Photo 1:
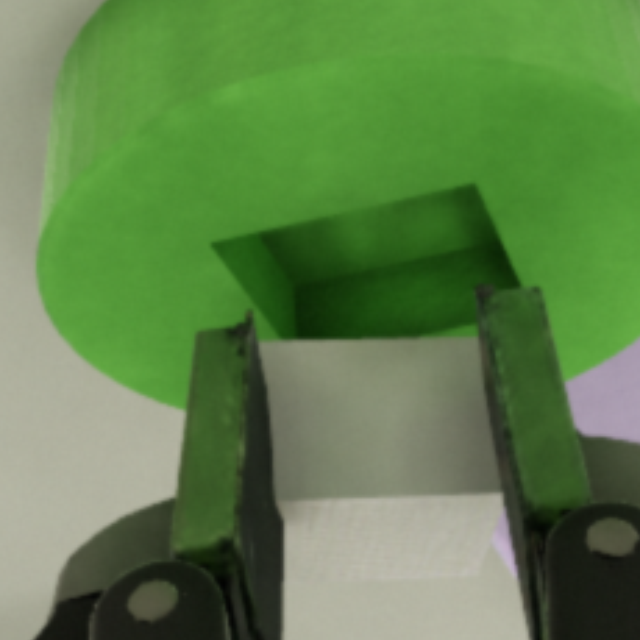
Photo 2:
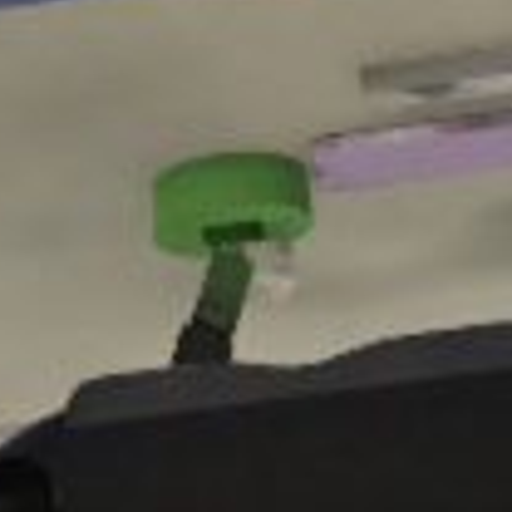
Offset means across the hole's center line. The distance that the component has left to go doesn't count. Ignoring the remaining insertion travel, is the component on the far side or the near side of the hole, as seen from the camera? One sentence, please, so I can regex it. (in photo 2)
It is on the far side.

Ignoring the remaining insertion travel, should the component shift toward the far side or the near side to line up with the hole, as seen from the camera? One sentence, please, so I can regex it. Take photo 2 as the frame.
It should shift toward the near side.

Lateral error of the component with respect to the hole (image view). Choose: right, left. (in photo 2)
Right
